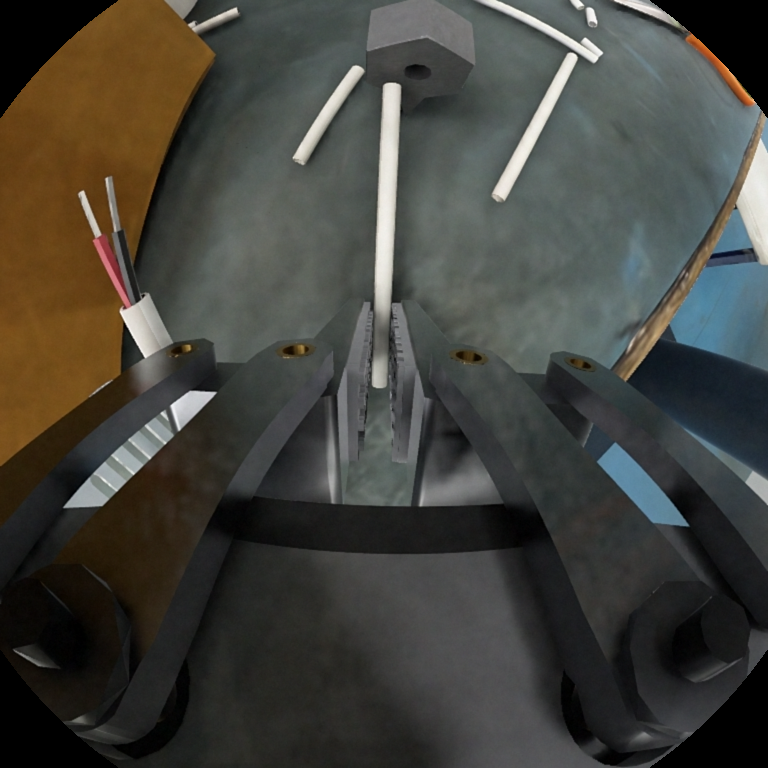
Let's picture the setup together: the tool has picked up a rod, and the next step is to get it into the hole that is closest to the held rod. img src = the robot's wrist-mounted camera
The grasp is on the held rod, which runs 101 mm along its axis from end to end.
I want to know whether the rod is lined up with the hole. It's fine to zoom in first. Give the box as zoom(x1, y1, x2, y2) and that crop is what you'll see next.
zoom(320, 50, 470, 200)
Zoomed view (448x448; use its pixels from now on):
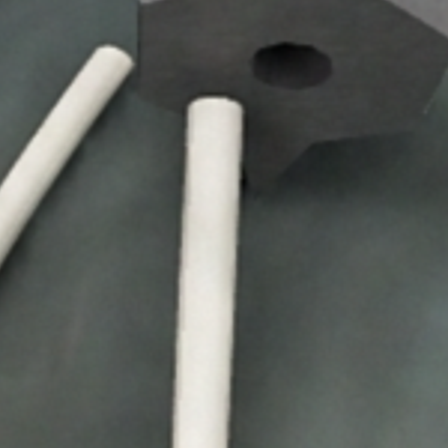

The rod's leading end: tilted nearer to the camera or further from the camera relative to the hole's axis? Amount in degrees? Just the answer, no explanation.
12° nearer

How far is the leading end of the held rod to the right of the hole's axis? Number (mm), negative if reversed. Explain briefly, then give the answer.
Leading end at (215, 108), hole at (291, 66)
Gap along the axis ≈ 4.1 mm
Pushed straight in, it lands at (217, 80)
Its miss has a component of 73.1 px to the left
Scale that way ≈ 10.06 px/mm
Offset = 73.1 / 10.06 = 7.3 mm
=> -7.3

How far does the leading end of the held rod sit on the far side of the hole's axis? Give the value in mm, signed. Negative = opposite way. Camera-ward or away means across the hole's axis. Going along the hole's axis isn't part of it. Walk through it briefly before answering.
Leading end at (215, 108), hole at (291, 66)
Gap along the axis ≈ 4.1 mm
Pushed straight in, it lands at (217, 80)
Its miss has a component of 17.5 px further from the camera
Scale that way ≈ 5.41 px/mm
Offset = 17.5 / 5.41 = 3.2 mm
=> 3.2

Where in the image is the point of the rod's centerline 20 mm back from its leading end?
(207, 276)

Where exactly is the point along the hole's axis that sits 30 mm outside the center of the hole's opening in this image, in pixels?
(283, 303)

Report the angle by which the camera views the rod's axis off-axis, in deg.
65

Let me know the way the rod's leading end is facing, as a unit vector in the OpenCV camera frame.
[0.04, -0.88, -0.47]

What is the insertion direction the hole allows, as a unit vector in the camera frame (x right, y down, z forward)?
[0.05, -0.96, -0.28]
